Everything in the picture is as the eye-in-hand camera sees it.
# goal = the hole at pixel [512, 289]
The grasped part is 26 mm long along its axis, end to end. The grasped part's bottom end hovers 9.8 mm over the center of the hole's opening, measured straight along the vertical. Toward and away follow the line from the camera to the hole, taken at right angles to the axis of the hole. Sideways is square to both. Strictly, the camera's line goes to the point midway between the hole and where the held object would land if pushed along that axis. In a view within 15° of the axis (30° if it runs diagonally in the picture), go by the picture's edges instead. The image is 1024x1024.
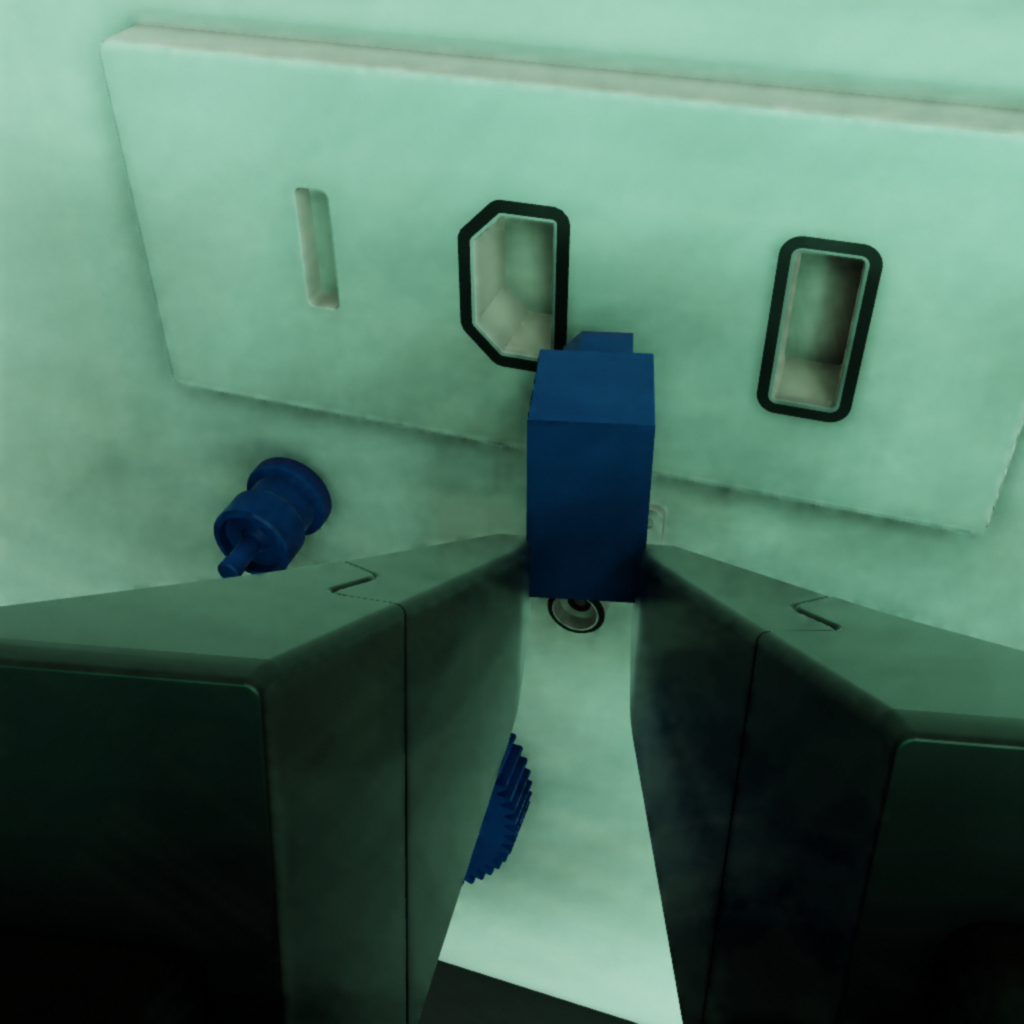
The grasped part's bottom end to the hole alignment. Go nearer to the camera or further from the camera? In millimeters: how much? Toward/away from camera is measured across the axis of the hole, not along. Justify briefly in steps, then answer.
Leading end at (595, 396), hole at (512, 289)
Gap along the axis ≈ 9.8 mm
Pushed straight in, it lands at (616, 356)
Its miss has a component of 2.6 px further from the camera
Scale that way ≈ 6.85 px/mm
Offset = 2.6 / 6.85 = 0.4 mm
Answer: Nearer, 0.4 mm
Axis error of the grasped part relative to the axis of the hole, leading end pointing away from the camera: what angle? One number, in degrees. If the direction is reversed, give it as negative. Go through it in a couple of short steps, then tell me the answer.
Leading end at (595, 396)
20 mm back along its center line: (589, 483)
If it were straight, that would be at (546, 492)
The difference has a component of 26.7 px nearer to the camera
At about 7.4 px/mm, that's 26.7 / 7.4 = 3.6 mm
Its back end leans asin(3.6 / 20) = 10° that way, so its leading end points further from the camera
Answer: 10
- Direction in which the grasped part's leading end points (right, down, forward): [0.10, -0.54, 0.83]
